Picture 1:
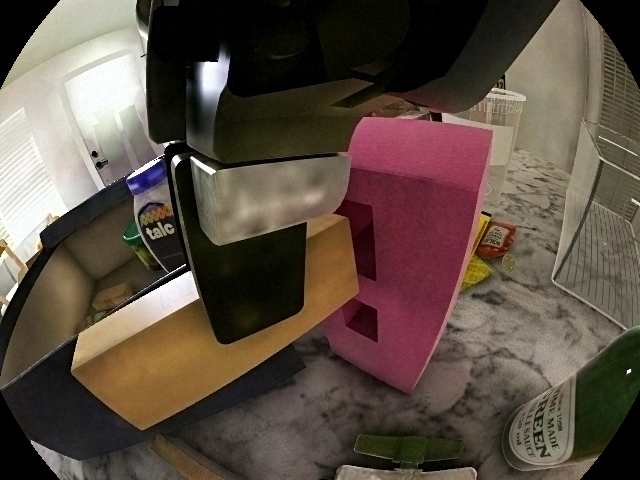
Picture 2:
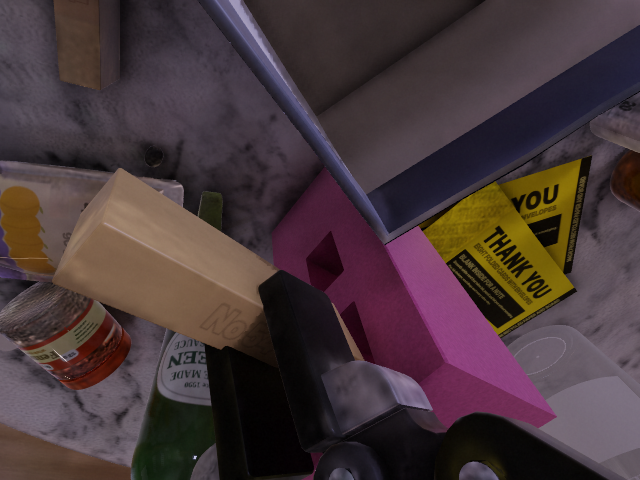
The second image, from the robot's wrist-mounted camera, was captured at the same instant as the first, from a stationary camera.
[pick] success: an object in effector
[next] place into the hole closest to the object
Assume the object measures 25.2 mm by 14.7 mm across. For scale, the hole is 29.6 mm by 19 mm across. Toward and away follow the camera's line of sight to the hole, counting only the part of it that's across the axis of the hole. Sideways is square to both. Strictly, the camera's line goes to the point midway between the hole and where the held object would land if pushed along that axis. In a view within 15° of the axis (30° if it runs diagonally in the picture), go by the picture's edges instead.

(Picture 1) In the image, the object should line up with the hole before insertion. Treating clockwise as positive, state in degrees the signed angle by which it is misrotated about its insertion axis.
-8°
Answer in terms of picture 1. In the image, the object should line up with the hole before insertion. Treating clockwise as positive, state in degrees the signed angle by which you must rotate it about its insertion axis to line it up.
+8°
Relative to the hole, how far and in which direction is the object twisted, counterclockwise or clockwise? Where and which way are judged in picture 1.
It's twisted 8° counterclockwise.
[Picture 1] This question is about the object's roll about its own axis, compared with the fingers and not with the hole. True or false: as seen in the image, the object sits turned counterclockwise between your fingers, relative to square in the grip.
True
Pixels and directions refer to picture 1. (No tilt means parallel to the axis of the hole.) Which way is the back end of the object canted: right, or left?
It's canted left.
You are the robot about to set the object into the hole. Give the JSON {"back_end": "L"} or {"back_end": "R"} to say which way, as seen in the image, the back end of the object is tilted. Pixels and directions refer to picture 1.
{"back_end": "L"}
